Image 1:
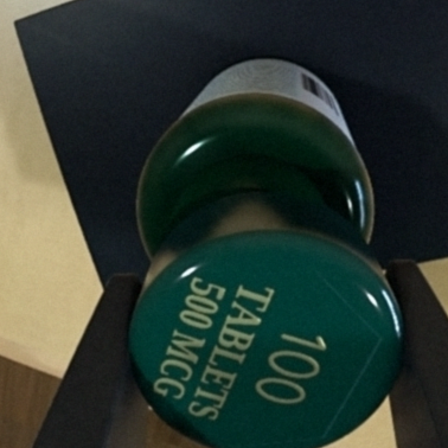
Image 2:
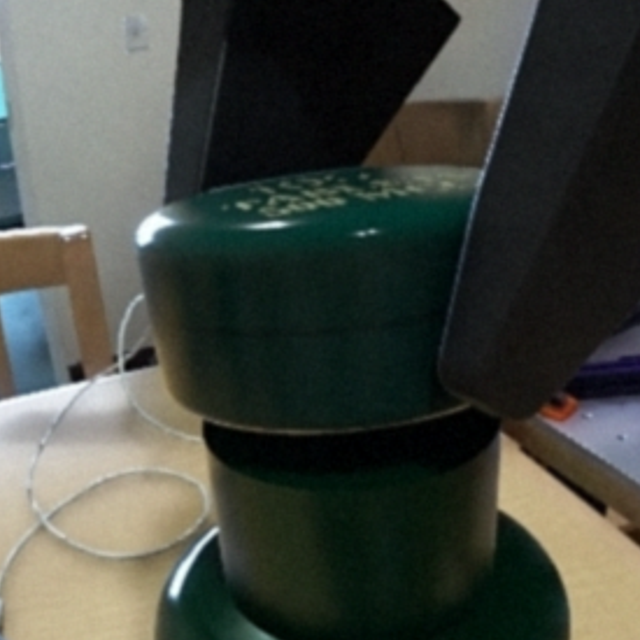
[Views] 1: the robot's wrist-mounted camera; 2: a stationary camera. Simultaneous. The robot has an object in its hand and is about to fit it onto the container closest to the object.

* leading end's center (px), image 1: (264, 302)
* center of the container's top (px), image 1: (244, 273)
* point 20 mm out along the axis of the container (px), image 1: (233, 338)
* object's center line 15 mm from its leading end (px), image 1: (266, 354)
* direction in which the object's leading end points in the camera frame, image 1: [0.02, -0.41, 0.91]
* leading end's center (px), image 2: (348, 356)
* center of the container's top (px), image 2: (351, 411)
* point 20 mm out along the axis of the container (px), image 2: (339, 220)
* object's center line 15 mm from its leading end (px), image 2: (333, 217)
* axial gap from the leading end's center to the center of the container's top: 4.2 mm
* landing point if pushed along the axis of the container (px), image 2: (350, 391)
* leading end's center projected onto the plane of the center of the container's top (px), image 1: (265, 290)
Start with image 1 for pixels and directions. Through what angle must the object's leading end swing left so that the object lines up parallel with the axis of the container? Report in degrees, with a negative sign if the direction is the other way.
-4
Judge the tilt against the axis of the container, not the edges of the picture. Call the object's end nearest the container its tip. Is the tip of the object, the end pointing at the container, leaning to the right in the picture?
No
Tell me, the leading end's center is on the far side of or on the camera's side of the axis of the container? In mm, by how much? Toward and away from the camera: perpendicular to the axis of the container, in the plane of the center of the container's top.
far side, 2.8 mm
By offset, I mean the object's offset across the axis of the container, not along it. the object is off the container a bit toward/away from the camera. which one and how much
away, 2.8 mm
